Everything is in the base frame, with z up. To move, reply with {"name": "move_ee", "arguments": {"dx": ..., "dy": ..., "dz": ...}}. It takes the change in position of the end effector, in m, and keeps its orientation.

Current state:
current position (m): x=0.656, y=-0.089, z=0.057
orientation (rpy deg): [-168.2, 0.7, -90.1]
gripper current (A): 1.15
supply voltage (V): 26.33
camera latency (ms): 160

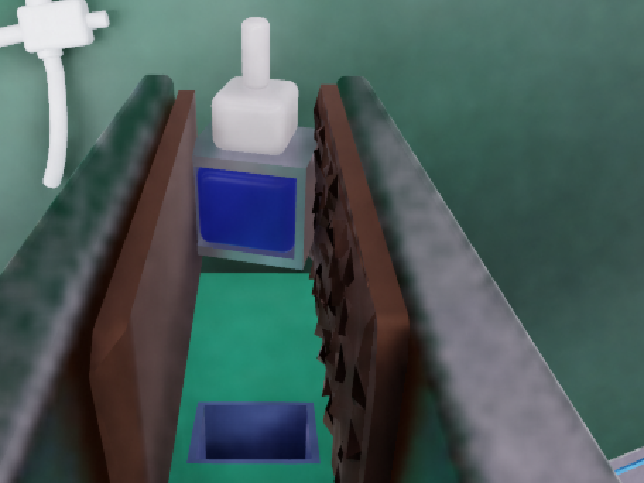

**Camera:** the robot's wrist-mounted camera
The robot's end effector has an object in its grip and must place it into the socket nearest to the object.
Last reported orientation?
[-168.2, 0.7, -90.1]
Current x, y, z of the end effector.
x=0.656, y=-0.089, z=0.057
